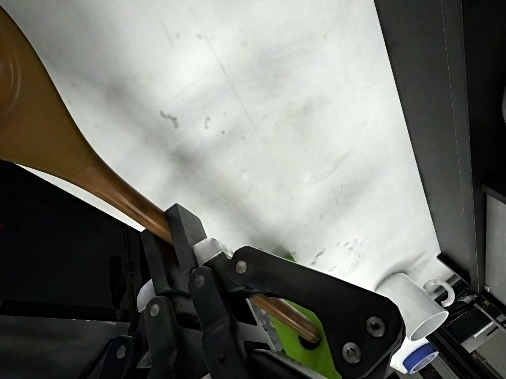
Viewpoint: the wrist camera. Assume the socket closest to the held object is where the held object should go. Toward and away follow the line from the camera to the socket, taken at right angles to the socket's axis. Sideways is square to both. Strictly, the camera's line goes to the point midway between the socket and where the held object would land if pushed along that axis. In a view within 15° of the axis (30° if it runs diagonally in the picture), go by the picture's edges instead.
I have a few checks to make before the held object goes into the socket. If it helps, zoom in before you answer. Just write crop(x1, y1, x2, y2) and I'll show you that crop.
crop(270, 279, 370, 379)
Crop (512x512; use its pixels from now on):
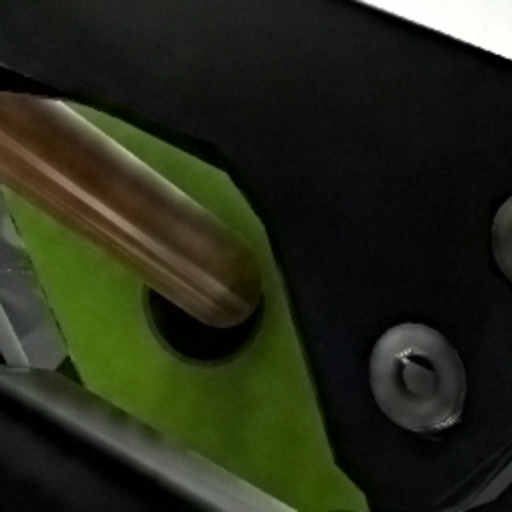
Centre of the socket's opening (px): (202, 299)
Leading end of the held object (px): (223, 280)
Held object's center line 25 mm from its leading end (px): (170, 241)
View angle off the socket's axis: 21°
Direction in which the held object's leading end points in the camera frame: [0.50, 0.58, 0.64]
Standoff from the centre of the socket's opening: 4 mm
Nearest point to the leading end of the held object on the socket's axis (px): (197, 290)
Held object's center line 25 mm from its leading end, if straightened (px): (194, 229)
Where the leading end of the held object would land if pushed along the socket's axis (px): (228, 289)
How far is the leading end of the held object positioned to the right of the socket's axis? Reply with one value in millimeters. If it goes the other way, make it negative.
5
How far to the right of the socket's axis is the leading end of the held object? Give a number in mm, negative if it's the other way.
5
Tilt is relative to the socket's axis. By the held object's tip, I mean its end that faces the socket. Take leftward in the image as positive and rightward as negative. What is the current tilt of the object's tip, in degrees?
-11°
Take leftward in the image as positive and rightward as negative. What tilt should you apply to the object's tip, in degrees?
11°
